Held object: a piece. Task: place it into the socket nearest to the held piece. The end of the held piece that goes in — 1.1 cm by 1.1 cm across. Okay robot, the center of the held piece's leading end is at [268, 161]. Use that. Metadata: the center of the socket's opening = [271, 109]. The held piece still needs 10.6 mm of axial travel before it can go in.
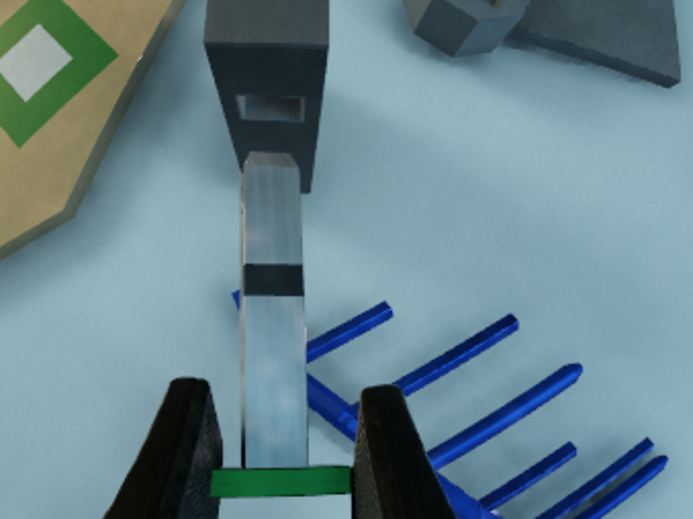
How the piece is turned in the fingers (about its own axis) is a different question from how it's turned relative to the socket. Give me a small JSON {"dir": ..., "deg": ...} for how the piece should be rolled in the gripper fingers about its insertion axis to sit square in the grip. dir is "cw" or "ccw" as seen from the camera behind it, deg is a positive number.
{"dir": "ccw", "deg": 10}
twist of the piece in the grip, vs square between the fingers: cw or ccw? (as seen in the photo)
cw
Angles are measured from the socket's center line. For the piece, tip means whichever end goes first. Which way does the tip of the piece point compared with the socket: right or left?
Left
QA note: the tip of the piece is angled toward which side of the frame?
Left
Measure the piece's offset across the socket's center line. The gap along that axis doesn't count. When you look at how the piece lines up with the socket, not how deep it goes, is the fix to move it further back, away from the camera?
No
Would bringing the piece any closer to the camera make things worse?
No
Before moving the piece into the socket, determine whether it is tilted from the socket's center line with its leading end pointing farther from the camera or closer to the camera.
farther
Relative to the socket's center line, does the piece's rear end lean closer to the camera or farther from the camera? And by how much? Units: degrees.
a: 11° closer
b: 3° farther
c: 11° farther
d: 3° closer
a
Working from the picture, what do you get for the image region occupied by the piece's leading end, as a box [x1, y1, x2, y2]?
[244, 149, 293, 172]
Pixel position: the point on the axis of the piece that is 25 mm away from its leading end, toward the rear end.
[270, 278]
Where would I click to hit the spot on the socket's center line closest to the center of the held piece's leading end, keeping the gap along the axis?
[268, 157]
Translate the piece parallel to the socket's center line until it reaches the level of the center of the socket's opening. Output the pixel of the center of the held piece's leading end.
[270, 113]
